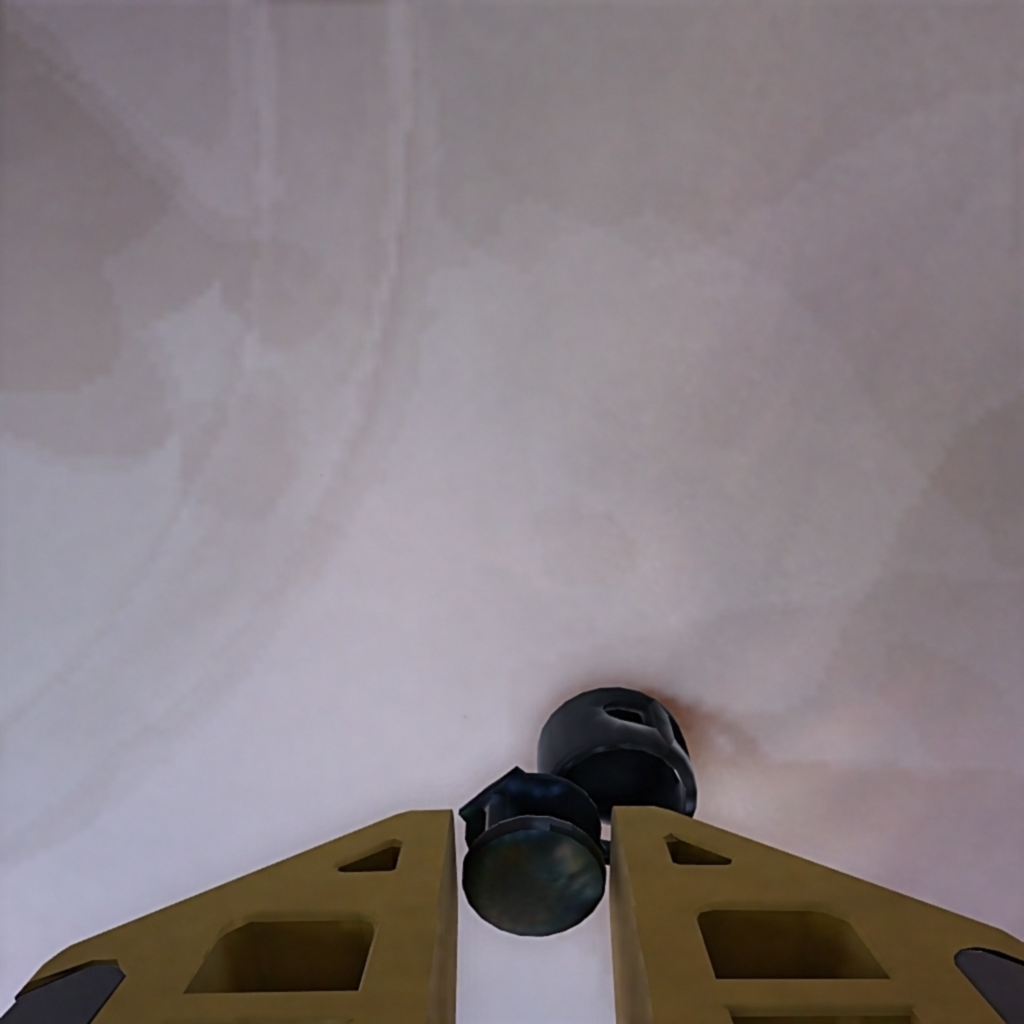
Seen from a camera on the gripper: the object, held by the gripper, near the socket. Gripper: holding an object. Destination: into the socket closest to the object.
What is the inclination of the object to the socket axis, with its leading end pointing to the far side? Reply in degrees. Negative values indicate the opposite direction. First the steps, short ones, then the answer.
Leading end at [532, 826]
10 mm back along its center line: [534, 904]
If it were straight, that would be at [536, 901]
The difference has a component of 2.3 px to the far side
At about 9.08 px/mm, that's 2.3 / 9.08 = 0.3 mm
Its tail end leans asin(0.3 / 10) = 2° that way, so its leading end points to the near side
Answer: -2
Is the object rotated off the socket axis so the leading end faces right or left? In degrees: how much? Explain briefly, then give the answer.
Leading end at [532, 826]
10 mm back along its center line: [534, 904]
If it were straight, that would be at [536, 901]
The difference has a component of 2.5 px left
At about 11.41 px/mm, that's 2.5 / 11.41 = 0.2 mm
Its tail end leans asin(0.2 / 10) = 1° that way, so its leading end points right
Answer: 1 degree right
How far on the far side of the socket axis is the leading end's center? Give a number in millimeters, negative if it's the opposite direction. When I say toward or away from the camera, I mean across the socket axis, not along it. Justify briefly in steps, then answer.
Leading end at [532, 826], socket at [619, 805]
Gap along the axis ≈ 5.0 mm
Pushed straight in, it lands at [531, 794]
Its miss has a component of 20.4 px to the near side
Scale that way ≈ 8.12 px/mm
Offset = 20.4 / 8.12 = 2.5 mm
Answer: -2.5
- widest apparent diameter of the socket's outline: 131 px
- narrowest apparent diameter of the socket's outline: 106 px
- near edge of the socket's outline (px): [614, 750]
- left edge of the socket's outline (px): [554, 812]
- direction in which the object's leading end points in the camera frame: [0.00, -0.38, 0.93]
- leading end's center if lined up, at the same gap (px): [626, 837]
